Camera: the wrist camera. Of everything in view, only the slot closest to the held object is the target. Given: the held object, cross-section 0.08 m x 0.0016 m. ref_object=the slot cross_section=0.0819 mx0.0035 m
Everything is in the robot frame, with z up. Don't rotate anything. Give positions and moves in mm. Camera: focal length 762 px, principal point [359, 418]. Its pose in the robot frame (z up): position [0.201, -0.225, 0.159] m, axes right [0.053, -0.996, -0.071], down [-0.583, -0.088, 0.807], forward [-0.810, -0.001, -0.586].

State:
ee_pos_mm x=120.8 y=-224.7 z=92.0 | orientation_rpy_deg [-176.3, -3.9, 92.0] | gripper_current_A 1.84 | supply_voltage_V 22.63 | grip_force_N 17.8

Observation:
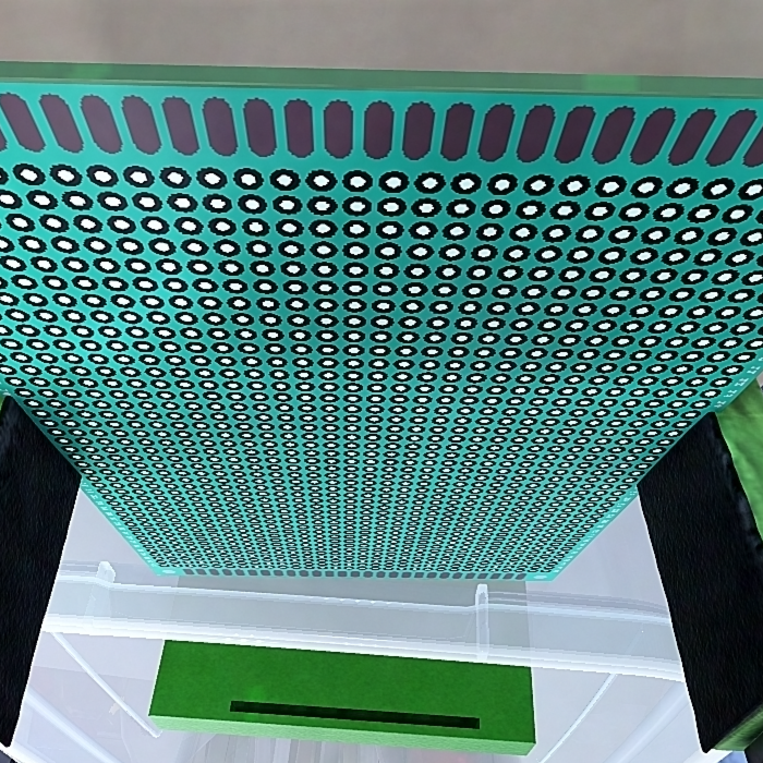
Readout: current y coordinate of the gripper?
-224.7
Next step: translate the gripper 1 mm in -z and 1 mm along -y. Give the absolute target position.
x=120.8 y=-225.7 z=91.0
